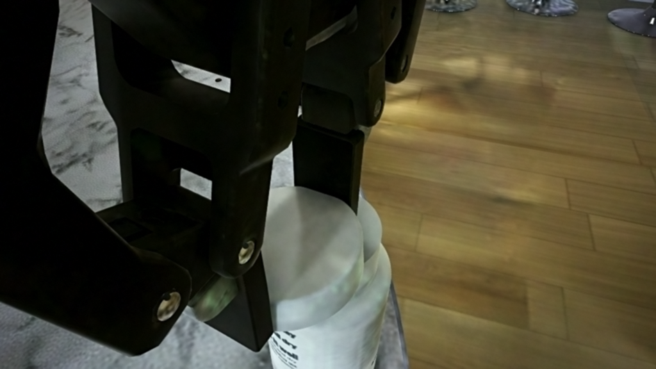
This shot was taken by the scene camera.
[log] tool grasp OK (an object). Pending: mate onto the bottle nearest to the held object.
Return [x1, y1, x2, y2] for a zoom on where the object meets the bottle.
[90, 19, 440, 369]
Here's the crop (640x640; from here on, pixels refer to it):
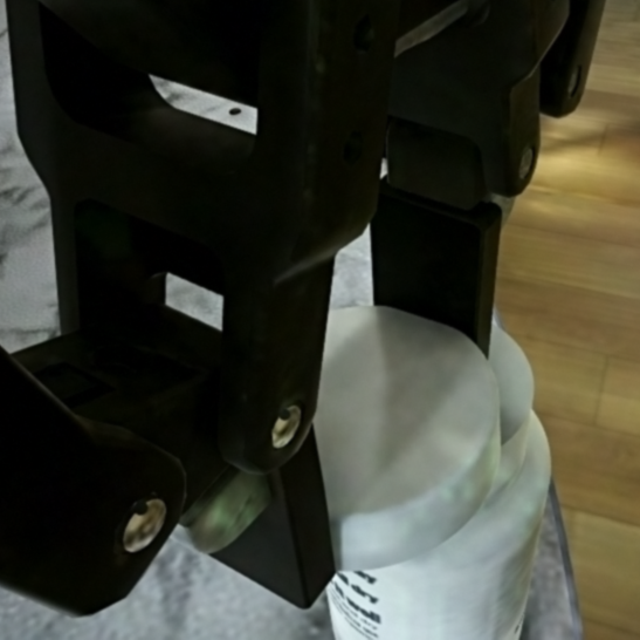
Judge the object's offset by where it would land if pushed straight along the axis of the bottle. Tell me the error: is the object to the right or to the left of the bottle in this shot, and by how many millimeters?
To the left, 12.1 millimeters
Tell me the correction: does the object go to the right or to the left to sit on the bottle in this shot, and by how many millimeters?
To the right, 12.1 millimeters
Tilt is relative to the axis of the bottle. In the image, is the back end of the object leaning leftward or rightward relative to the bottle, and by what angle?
Leftward, 4°
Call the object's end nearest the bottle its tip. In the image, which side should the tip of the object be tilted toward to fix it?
Left
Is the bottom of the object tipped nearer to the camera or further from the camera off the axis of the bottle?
Nearer
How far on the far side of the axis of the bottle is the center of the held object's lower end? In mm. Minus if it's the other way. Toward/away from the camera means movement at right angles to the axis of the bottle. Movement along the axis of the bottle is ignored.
-17.5
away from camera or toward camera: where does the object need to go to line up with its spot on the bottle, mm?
away from camera, 17.5 mm
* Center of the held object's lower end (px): [363, 448]
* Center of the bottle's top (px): [428, 378]
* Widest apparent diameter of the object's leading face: 278 px
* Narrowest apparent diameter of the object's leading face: 216 px
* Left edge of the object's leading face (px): [226, 460]
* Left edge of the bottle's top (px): [320, 383]
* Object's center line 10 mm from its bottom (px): [356, 409]
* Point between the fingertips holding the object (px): [361, 452]
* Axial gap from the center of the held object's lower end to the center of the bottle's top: 2.6 mm
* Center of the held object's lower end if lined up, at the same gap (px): [428, 369]
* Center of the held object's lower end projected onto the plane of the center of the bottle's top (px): [364, 457]
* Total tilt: 5°
